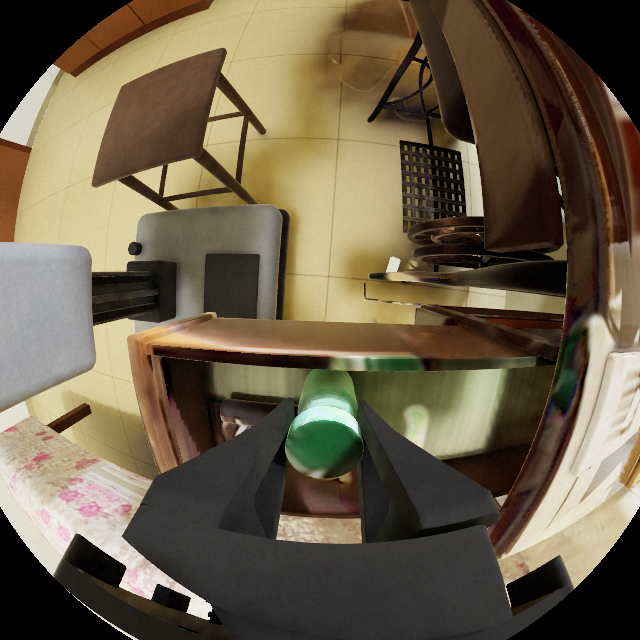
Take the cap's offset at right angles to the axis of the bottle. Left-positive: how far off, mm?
1 mm
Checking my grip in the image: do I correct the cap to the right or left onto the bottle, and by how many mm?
Right, 1 mm
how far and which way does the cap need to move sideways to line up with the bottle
1 mm right
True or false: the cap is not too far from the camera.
True
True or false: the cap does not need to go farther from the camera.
False
